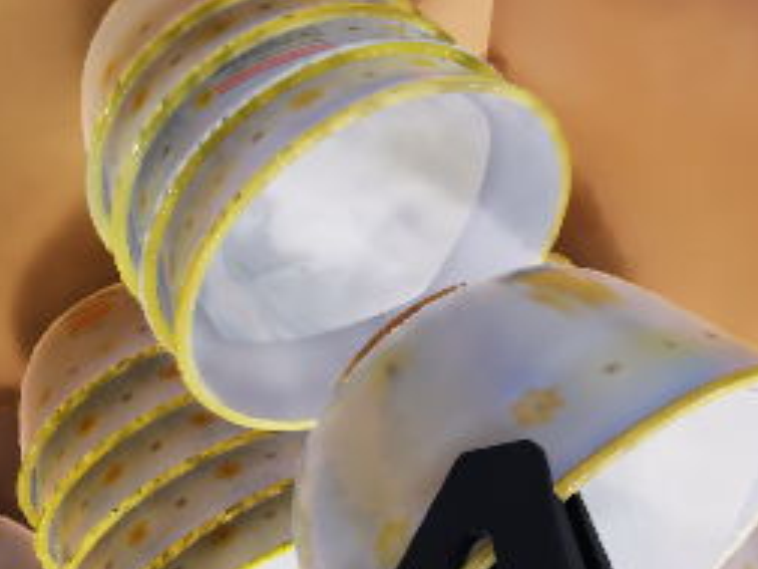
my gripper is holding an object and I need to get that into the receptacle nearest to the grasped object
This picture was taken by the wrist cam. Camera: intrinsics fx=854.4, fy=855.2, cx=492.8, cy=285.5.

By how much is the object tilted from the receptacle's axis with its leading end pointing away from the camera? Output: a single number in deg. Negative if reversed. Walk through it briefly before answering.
Leading end at (436, 375)
20 mm back along its center line: (482, 433)
If it were straight, that would be at (482, 435)
The difference has a component of 2.0 px nearer to the camera
At about 1.71 px/mm, that's 2.0 / 1.71 = 1.2 mm
Its rear end leans asin(1.2 / 20) = 3° that way, so its leading end points further from the camera
=> 3

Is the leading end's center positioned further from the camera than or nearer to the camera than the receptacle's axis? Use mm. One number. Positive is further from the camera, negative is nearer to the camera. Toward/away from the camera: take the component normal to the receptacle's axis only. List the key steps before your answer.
Leading end at (436, 375), receptacle at (397, 275)
Gap along the axis ≈ 34.1 mm
Pushed straight in, it lands at (366, 285)
Its miss has a component of 11.1 px nearer to the camera
Scale that way ≈ 2.17 px/mm
Offset = 11.1 / 2.17 = 5.1 mm
=> -5.1
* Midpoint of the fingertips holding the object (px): (514, 457)
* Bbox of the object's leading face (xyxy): [322, 276, 536, 465]
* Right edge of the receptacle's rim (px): (559, 150)
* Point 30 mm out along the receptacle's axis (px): (458, 352)
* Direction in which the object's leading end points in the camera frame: [-0.57, -0.61, 0.55]
